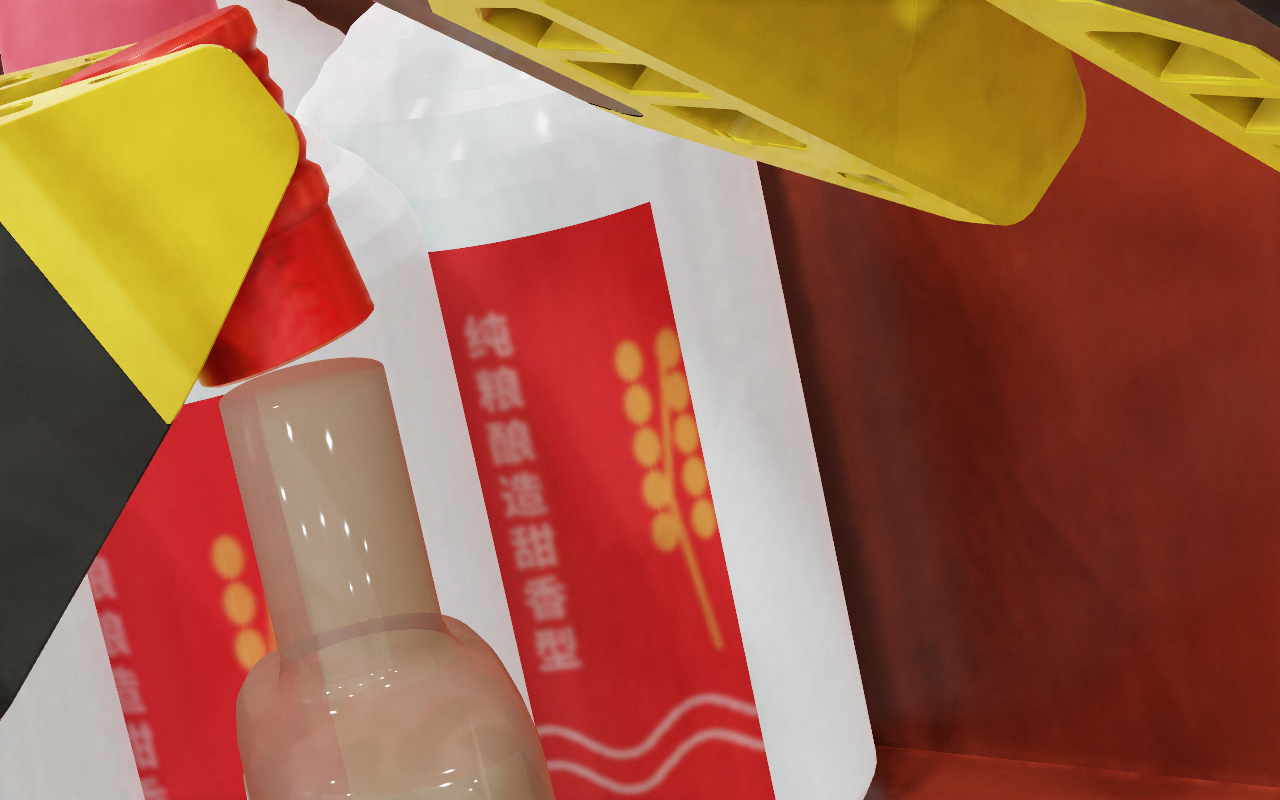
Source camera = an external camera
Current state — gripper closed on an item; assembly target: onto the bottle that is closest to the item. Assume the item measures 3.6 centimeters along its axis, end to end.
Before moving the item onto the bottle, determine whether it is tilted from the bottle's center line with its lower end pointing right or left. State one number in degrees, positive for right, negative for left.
11
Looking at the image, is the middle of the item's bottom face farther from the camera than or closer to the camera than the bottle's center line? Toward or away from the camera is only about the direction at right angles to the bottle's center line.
farther
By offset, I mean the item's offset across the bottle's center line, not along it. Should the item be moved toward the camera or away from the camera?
toward the camera
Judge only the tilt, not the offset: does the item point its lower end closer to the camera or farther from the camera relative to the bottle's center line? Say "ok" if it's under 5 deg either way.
closer
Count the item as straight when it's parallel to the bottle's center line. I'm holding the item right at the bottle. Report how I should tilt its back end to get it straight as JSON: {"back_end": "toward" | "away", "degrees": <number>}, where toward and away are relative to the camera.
{"back_end": "toward", "degrees": 7}
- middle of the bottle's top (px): (301, 385)
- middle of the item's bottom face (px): (289, 349)
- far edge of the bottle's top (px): (296, 364)
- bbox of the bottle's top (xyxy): [218, 357, 384, 415]
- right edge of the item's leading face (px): (376, 310)
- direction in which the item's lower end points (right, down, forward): [0.40, 0.90, 0.18]
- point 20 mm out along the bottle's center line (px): (260, 210)
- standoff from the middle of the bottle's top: 3.6 mm
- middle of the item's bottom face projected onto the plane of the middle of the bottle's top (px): (297, 381)
